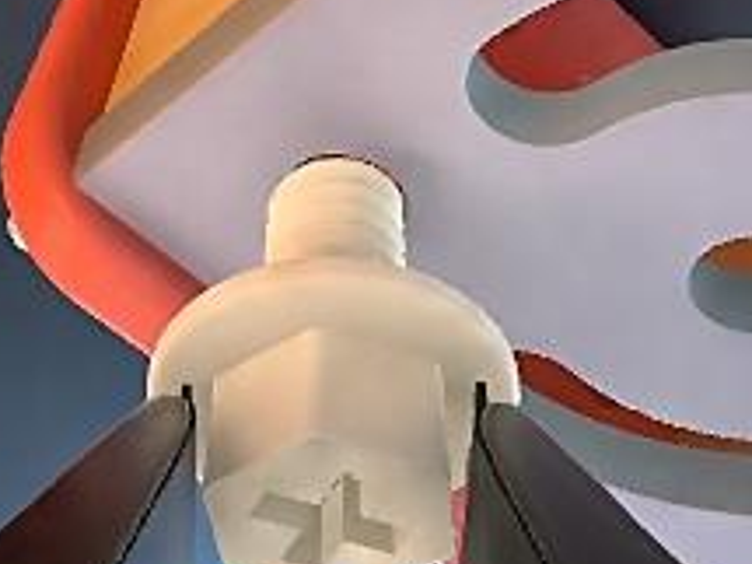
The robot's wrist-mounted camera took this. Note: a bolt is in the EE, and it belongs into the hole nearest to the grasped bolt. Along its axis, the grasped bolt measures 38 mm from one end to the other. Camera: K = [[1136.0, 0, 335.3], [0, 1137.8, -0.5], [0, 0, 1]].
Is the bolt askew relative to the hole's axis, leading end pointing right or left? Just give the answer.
left

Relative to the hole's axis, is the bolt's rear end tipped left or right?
right

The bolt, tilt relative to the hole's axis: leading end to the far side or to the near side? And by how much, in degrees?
4.8° to the far side

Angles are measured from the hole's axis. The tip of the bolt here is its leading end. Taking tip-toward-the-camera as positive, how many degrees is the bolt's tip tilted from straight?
-4.8 degrees

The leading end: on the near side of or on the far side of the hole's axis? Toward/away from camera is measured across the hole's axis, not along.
near side
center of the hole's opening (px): (344, 205)
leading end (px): (339, 195)
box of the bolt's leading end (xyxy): [280, 149, 398, 238]
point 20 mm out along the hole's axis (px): (307, 344)
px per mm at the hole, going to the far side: 6.0
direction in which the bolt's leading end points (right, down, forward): [0.01, -0.54, 0.84]
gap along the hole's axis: 5.5 mm
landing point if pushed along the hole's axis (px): (349, 160)
